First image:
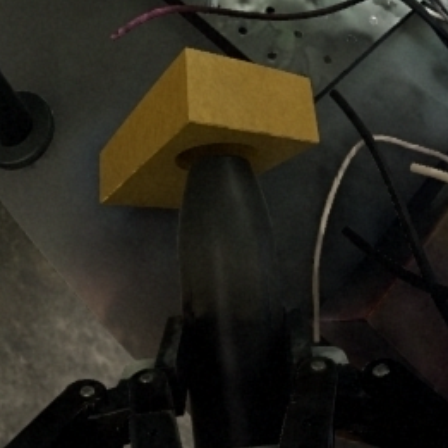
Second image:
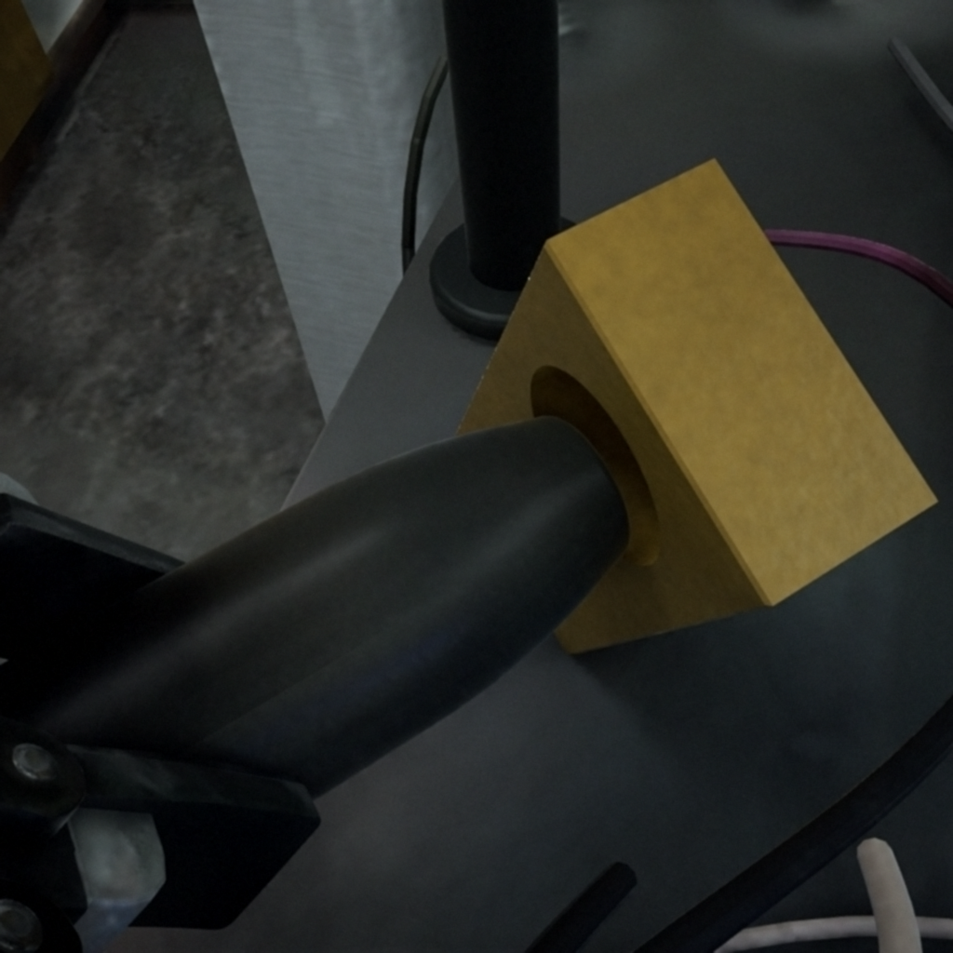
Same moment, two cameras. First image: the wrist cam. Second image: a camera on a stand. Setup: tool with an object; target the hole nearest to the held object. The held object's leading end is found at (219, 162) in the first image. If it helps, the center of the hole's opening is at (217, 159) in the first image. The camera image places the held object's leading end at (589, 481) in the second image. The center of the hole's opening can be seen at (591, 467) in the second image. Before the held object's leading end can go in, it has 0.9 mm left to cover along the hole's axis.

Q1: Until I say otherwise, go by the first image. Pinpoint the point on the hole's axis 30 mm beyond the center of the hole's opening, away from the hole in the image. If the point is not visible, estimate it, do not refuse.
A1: (223, 232)

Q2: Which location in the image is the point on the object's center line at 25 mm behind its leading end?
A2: (224, 223)

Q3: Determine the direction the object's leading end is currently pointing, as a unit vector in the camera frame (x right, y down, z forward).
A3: [-0.09, -0.97, 0.22]

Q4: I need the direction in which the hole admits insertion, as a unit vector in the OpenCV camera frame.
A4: [-0.08, -0.97, 0.24]

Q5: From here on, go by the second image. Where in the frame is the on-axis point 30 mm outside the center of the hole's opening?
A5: (427, 558)

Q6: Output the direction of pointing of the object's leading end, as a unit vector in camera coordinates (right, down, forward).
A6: [0.84, -0.48, 0.24]

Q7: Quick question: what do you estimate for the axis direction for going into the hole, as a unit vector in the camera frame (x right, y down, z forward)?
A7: [0.85, -0.46, 0.24]

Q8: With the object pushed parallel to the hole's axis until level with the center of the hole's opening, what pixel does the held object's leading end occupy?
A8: (593, 478)

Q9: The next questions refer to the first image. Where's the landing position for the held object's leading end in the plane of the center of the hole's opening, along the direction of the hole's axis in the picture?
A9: (219, 160)

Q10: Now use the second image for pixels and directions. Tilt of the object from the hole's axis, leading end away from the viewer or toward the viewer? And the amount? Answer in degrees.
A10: 0°

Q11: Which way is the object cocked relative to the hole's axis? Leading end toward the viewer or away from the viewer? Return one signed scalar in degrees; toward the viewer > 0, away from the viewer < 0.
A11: 0

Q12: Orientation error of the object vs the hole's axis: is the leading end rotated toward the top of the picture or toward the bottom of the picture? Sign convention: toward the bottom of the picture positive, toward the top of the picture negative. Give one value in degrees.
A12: -1

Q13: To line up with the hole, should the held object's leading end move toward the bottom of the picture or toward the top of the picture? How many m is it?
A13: up, 0.0018 m

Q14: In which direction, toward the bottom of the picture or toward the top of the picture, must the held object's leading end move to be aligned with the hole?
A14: up

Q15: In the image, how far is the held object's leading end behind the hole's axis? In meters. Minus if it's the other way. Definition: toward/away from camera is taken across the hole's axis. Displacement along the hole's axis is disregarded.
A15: +0.0018

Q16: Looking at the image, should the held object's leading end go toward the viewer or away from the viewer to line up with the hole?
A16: toward
